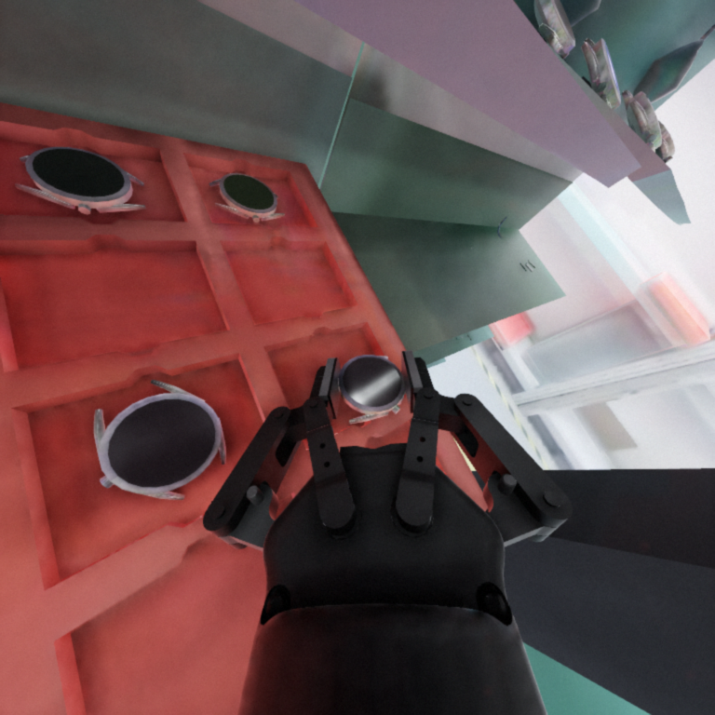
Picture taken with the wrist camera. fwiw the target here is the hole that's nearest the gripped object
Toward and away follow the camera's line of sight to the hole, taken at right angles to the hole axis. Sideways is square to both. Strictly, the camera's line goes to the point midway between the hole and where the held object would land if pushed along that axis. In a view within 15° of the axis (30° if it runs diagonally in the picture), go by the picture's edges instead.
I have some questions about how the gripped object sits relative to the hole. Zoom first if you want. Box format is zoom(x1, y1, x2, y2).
zoom(190, 260, 520, 590)
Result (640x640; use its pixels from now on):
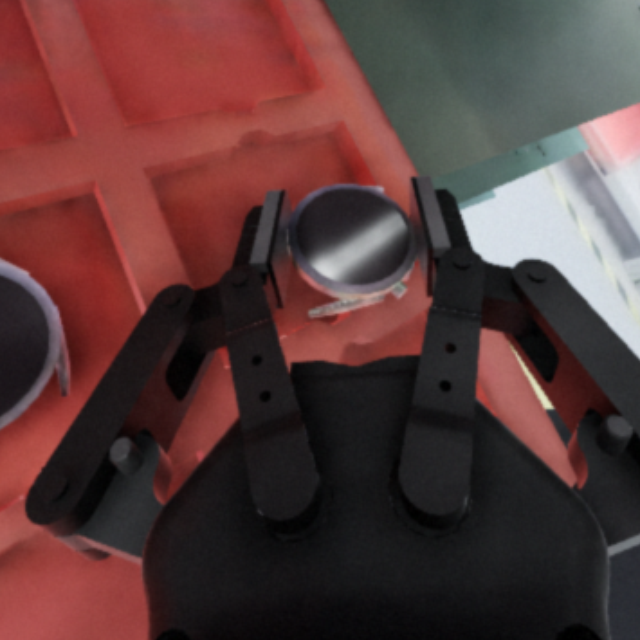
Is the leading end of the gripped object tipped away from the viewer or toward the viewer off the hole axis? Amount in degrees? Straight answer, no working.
away, 7.4°
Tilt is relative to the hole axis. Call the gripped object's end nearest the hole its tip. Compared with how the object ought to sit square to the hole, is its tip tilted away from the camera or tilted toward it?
Away from the camera
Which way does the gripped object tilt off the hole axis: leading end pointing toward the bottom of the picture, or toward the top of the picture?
down
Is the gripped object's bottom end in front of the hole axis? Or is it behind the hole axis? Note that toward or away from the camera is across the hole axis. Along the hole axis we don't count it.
behind
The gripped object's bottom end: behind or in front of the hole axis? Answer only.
behind
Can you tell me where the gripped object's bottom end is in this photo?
(348, 248)
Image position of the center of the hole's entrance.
(294, 221)
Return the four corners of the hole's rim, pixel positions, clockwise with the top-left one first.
(137, 157), (339, 111), (423, 274), (230, 382)
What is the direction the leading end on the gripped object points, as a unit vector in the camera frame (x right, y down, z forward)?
[-0.10, 0.62, 0.78]
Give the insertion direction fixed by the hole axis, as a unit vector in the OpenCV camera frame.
[-0.44, 0.39, 0.81]
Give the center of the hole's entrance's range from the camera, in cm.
18.1 cm
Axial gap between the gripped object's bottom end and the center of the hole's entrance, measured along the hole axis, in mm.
11.8 mm
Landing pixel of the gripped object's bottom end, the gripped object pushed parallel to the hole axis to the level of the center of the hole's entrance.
(334, 257)
